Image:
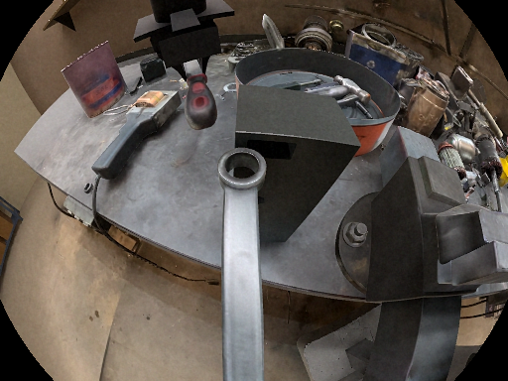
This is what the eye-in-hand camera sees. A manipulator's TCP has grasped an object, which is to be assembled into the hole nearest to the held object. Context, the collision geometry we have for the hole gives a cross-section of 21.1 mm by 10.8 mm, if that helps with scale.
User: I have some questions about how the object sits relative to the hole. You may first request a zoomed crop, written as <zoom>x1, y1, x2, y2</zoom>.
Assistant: <zoom>110, 130, 320, 340</zoom>
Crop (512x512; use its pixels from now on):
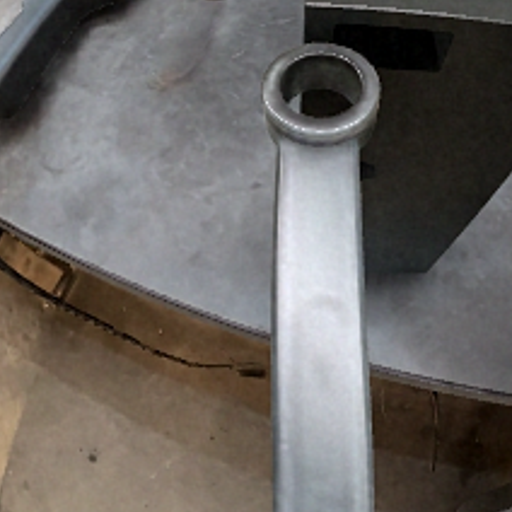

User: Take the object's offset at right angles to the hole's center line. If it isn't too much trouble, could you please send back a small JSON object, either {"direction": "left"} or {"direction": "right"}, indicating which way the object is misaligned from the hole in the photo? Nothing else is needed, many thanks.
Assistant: {"direction": "left"}

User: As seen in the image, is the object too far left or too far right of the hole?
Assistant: Too far left

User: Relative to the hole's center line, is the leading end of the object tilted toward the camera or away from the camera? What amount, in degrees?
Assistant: Away, 1 degree

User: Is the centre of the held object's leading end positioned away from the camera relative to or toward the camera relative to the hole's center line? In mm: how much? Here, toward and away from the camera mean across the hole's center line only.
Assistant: Away, 0.6 mm

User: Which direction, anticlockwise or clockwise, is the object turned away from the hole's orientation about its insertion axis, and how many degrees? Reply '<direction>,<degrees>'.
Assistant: anticlockwise,3

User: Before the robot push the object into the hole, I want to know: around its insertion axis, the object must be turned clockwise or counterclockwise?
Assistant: Clockwise
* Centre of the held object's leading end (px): (321, 58)
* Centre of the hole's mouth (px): (391, 49)
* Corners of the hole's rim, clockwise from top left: (335, 23), (455, 32), (439, 72), (330, 65)
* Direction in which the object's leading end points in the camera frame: [-0.02, -0.84, 0.54]
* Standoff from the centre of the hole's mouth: 1.1 mm
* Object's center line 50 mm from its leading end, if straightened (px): (319, 353)
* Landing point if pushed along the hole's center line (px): (321, 54)
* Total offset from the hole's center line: 12.5 mm
